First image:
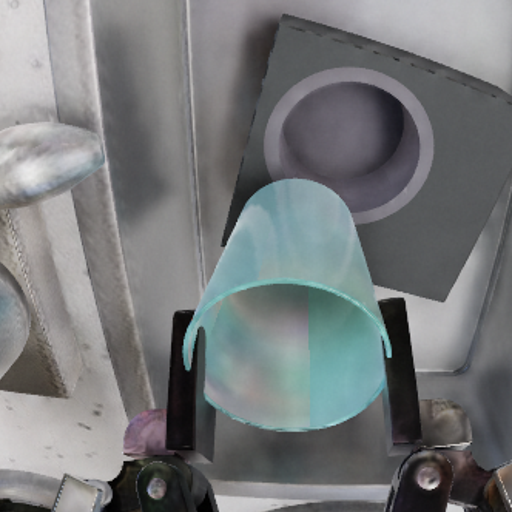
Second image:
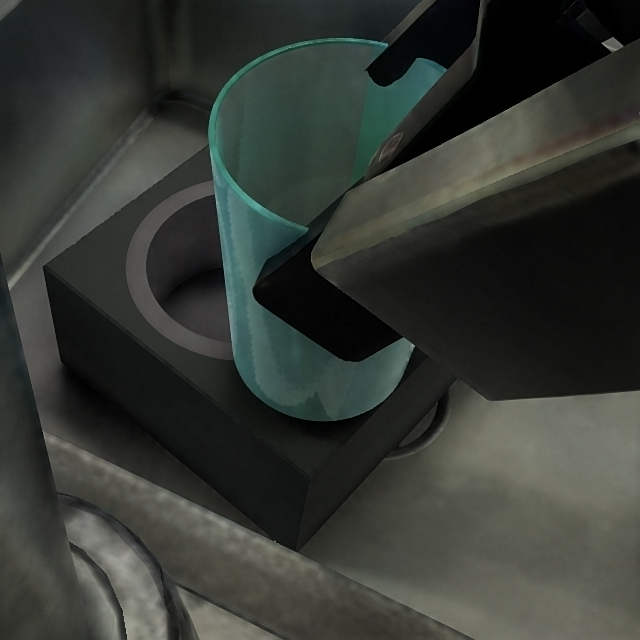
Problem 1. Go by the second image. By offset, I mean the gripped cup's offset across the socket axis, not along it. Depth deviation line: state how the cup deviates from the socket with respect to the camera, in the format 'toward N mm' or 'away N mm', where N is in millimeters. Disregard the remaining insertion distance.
toward 25.3 mm
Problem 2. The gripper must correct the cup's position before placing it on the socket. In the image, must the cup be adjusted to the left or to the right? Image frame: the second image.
To the left
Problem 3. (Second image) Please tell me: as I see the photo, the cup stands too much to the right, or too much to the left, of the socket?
Too much to the right
